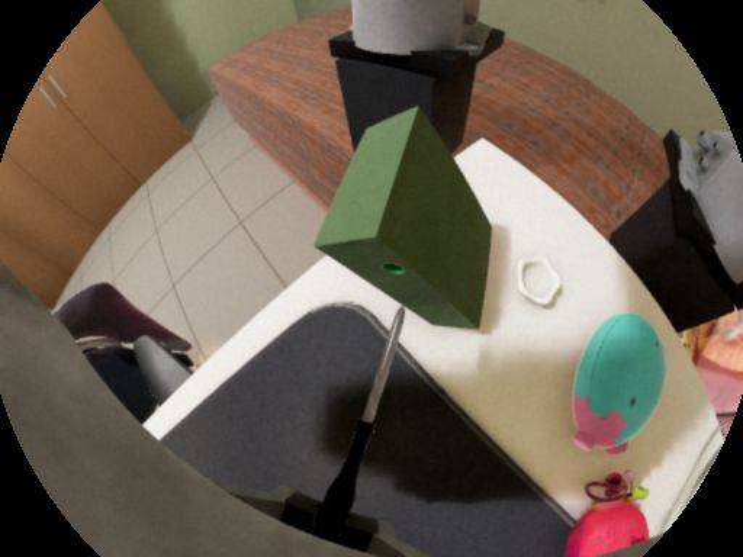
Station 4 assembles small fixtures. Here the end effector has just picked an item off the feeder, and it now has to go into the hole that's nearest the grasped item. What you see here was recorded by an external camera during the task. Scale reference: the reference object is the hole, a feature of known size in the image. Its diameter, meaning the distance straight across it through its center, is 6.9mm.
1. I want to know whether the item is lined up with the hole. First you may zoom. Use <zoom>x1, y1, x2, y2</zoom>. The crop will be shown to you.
<zoom>310, 230, 490, 410</zoom>
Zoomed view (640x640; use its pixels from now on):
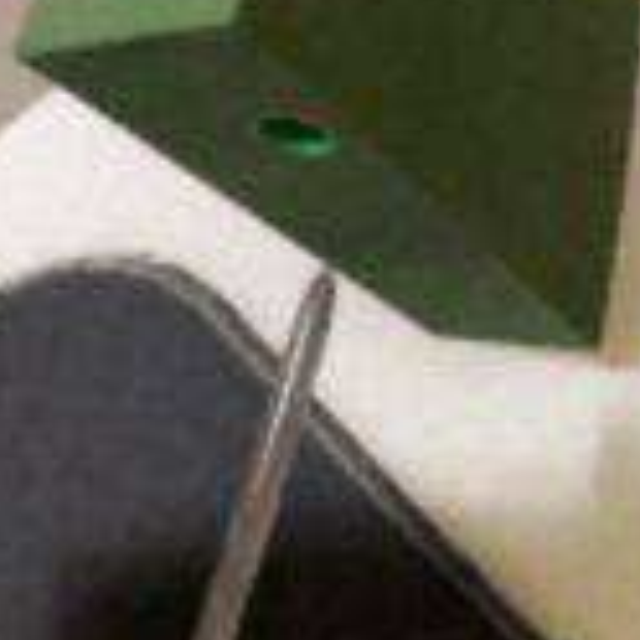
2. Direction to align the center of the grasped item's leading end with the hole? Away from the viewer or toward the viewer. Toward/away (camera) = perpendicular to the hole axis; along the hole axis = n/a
Toward
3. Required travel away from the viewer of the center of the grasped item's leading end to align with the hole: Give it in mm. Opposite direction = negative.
-3.5
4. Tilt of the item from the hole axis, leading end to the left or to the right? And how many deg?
Right, 1.3 degrees
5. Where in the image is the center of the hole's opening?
(294, 135)
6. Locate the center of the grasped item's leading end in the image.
(329, 265)
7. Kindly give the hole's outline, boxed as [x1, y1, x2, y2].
[255, 117, 333, 153]
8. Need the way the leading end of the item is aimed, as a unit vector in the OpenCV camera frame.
[0.30, -0.91, 0.29]
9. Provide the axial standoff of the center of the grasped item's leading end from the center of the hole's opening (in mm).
9.2 mm
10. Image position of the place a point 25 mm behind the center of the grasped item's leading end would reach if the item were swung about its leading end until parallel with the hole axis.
(249, 554)
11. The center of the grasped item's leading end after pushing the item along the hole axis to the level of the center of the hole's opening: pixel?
(354, 166)
